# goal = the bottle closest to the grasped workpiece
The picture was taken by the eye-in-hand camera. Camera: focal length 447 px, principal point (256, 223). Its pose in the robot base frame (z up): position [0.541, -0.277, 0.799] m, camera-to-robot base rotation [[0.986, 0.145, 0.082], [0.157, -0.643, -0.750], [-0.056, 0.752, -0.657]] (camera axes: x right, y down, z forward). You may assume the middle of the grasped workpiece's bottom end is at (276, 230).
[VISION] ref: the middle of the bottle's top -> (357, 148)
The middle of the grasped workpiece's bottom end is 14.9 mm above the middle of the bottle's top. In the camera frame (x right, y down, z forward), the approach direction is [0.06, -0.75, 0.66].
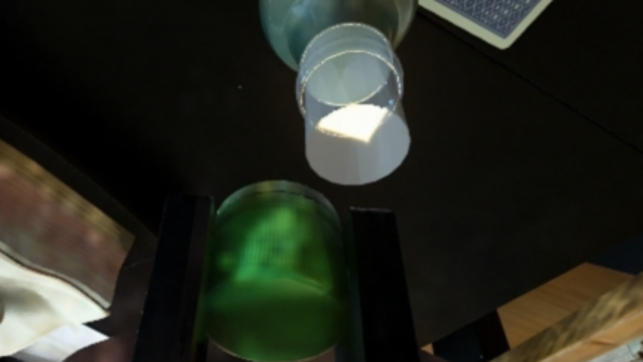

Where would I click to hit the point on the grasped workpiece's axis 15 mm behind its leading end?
(275, 288)

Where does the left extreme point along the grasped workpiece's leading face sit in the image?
(215, 234)

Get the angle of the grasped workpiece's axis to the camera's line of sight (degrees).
42.0°

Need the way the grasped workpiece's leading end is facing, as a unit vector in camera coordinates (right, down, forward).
[0.05, -0.66, 0.75]

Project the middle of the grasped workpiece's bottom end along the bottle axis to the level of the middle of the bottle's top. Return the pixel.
(278, 179)

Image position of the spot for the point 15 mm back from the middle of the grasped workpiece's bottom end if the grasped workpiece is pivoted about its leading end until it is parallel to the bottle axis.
(274, 295)

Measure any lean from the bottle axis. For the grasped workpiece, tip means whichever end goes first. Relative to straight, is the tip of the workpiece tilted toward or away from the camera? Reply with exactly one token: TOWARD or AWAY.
AWAY

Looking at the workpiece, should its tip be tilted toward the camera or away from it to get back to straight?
toward

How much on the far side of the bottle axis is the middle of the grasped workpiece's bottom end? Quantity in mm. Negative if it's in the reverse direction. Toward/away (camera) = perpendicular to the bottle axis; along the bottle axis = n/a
7.1

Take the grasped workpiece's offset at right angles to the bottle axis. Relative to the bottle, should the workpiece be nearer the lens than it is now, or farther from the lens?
Nearer

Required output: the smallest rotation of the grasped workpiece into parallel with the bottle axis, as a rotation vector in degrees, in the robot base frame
[8, 1, 0]

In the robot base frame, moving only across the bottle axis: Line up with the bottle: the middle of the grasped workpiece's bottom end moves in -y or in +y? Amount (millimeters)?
+y, 11.7 mm

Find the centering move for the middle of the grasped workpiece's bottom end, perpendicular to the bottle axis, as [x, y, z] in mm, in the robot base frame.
[14.0, 11.7, 0.0]

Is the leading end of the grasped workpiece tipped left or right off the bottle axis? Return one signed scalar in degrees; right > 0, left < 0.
-1.3

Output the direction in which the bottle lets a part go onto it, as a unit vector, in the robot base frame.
[0.00, 0.00, -1.00]

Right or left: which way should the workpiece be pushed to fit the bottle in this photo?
It should be pushed to the right.

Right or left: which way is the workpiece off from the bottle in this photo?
It's off to the left.
